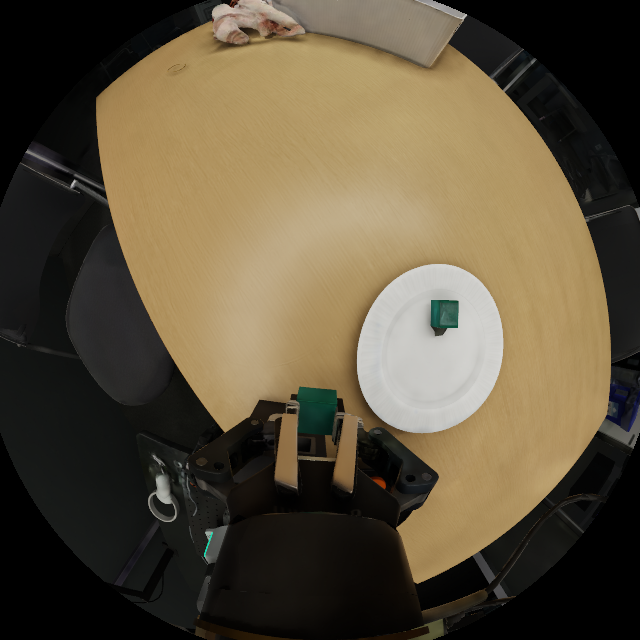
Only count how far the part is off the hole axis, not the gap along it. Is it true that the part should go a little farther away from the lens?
Yes
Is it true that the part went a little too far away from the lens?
No
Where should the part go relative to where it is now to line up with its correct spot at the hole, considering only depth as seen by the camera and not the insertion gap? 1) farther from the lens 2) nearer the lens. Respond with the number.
1
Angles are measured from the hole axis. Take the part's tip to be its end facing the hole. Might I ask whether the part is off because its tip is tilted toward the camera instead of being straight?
No
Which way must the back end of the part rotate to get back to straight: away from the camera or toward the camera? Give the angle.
Away from the camera, 9.6°
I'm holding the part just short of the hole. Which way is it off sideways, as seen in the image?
Right.
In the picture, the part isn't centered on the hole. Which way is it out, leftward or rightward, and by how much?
Rightward, 16.9 mm
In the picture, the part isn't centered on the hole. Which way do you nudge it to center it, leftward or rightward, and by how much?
Leftward, 16.9 mm
